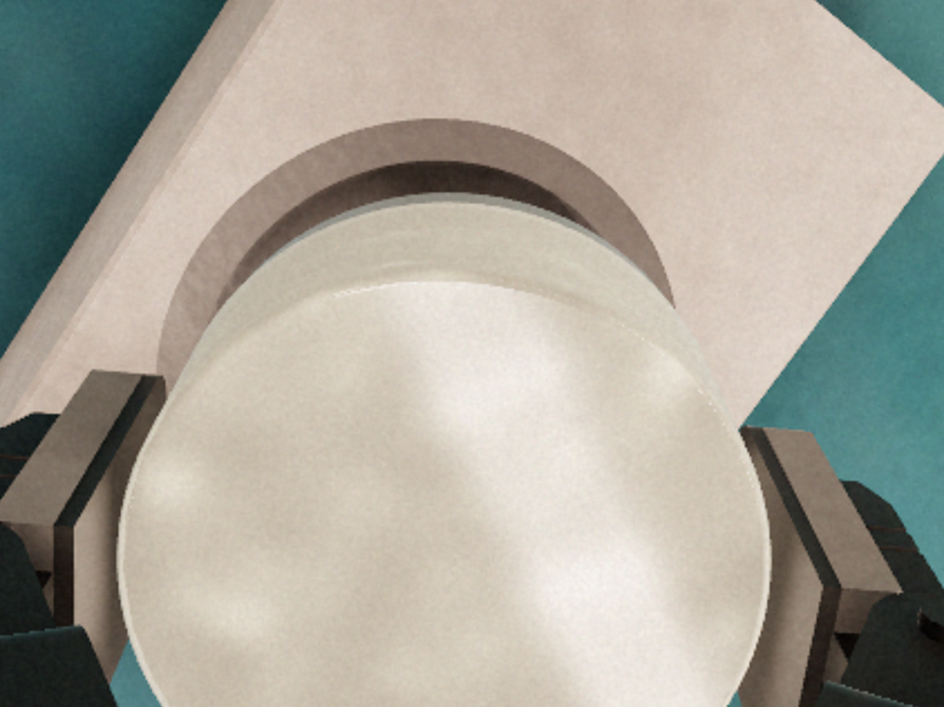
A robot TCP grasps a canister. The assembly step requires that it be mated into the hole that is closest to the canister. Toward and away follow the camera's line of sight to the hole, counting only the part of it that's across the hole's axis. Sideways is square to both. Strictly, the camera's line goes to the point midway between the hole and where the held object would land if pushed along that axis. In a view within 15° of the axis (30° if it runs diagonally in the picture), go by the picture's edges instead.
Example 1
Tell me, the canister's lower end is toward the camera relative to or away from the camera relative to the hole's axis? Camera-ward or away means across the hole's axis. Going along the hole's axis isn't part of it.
Toward
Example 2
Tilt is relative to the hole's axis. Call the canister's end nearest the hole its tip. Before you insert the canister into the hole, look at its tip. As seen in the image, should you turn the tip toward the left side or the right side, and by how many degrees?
The left side, 11 degrees
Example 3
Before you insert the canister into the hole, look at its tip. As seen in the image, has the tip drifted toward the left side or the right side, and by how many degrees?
The right side, 11 degrees
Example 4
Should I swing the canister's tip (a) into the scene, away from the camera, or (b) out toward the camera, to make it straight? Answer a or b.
b
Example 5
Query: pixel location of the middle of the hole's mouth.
(428, 384)
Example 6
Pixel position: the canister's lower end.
(450, 450)
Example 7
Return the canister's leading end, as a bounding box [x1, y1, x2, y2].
[188, 193, 712, 677]
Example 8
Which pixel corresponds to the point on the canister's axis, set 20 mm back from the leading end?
(448, 533)
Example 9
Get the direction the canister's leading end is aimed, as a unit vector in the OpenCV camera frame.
[-0.03, -0.36, 0.93]
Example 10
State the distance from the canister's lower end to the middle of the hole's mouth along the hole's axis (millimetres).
32
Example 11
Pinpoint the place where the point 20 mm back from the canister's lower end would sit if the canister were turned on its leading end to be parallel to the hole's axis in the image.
(495, 535)
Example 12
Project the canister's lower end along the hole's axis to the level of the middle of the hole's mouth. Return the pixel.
(397, 350)
